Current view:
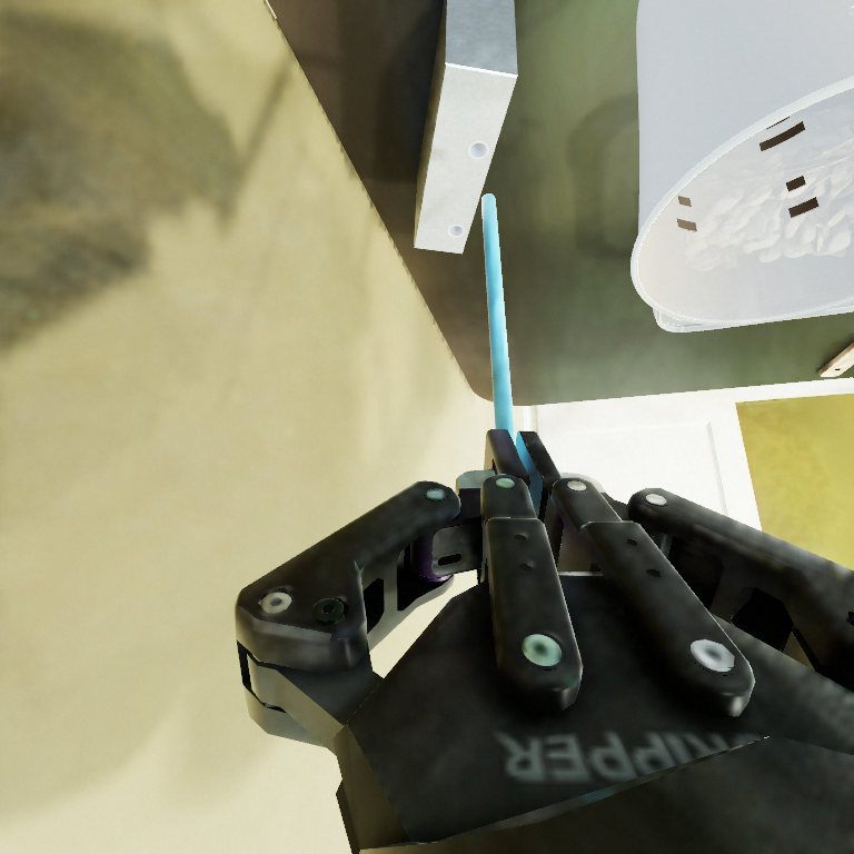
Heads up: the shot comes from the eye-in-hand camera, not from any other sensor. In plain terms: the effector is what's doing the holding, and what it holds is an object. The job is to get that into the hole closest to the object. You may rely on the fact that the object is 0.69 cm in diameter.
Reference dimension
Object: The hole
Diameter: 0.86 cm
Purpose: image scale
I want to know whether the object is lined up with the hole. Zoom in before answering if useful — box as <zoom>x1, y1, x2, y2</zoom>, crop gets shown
<zoom>420, 120, 580, 280</zoom>
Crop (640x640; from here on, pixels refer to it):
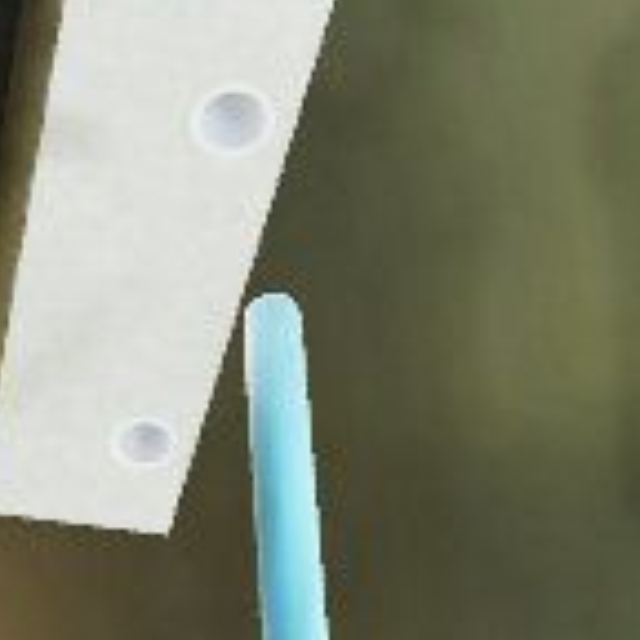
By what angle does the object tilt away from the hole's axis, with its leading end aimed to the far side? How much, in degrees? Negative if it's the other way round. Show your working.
If it were straight, the object would be seen about 45° from end-on
It's seen about 37° from end-on
Its back end leans 45 - 37 = 8° to the near side, so its leading end points to the far side
Final answer: 8
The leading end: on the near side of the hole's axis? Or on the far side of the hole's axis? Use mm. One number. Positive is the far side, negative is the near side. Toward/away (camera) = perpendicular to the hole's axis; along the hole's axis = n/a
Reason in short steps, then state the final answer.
Leading end at (271, 315), hole at (232, 121)
Gap along the axis ≈ 27.6 mm
Pushed straight in, it lands at (269, 149)
Its miss has a component of 30.8 px to the far side
Scale that way ≈ 6.81 px/mm
Offset = 30.8 / 6.81 = 4.5 mm
Final answer: 4.5
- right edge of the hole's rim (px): (267, 118)
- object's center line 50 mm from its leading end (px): (292, 613)
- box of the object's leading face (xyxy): [243, 290, 300, 339]
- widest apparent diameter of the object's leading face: 57 px
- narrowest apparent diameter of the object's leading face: 48 px
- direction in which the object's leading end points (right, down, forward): [0.01, -0.88, 0.47]
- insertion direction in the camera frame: [0.03, -0.94, 0.35]
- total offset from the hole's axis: 6.4 mm
